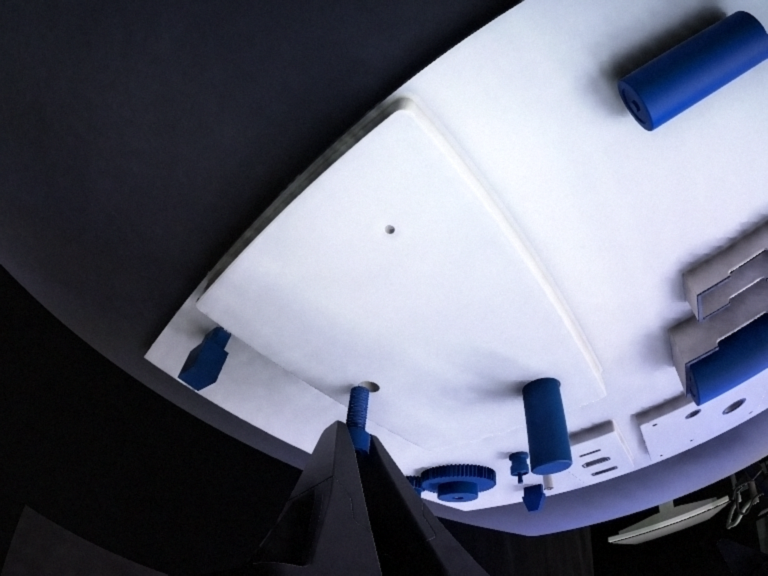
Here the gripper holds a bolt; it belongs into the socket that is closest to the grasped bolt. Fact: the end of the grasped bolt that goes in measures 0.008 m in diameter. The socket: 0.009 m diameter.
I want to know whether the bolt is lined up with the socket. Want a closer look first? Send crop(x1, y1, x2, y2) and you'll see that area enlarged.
crop(300, 370, 400, 470)
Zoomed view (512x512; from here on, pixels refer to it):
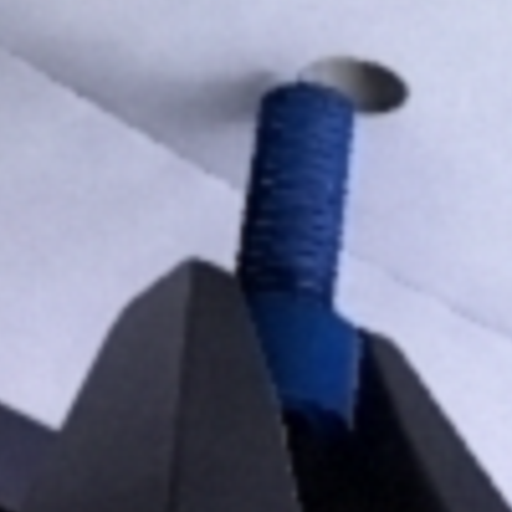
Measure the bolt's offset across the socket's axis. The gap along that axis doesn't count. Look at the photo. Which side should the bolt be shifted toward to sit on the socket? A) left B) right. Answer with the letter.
B
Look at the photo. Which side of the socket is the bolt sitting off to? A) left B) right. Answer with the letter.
A
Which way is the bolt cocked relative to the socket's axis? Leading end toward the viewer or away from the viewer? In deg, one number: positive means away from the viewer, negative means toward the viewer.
1
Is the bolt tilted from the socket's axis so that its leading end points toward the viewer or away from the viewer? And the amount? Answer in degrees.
1° away
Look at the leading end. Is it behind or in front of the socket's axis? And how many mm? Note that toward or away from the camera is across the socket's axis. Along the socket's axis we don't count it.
3 mm behind
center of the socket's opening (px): (352,88)
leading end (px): (307,107)
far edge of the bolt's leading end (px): (304,131)
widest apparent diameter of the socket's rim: 109 px
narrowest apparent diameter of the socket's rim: 54 px
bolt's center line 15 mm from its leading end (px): (287,266)
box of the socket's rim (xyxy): [297, 59, 406, 115]
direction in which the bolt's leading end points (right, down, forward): [0.07, -0.67, 0.74]
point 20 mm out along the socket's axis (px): (317,307)
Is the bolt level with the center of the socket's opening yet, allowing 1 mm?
yes
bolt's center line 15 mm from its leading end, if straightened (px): (279,267)
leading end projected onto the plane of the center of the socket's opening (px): (309,99)
